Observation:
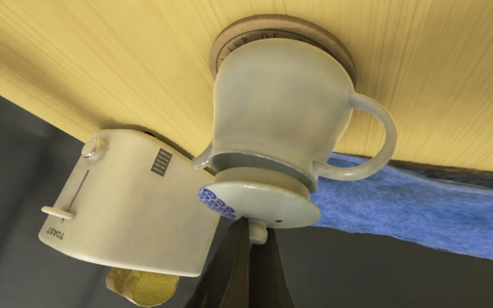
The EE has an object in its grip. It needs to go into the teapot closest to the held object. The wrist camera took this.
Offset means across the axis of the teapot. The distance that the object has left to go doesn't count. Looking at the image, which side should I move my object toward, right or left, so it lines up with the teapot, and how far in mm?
Left, 2 mm
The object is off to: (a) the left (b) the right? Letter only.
b
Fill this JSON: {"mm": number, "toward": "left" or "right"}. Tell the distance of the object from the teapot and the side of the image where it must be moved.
{"mm": 2, "toward": "left"}
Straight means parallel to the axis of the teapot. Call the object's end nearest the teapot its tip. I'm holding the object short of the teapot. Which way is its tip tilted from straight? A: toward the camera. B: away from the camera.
B
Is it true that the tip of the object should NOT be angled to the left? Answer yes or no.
yes
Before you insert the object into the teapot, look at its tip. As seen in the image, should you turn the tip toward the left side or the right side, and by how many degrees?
The right side, 5 degrees
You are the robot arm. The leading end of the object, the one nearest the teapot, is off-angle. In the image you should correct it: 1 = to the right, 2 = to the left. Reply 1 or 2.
1
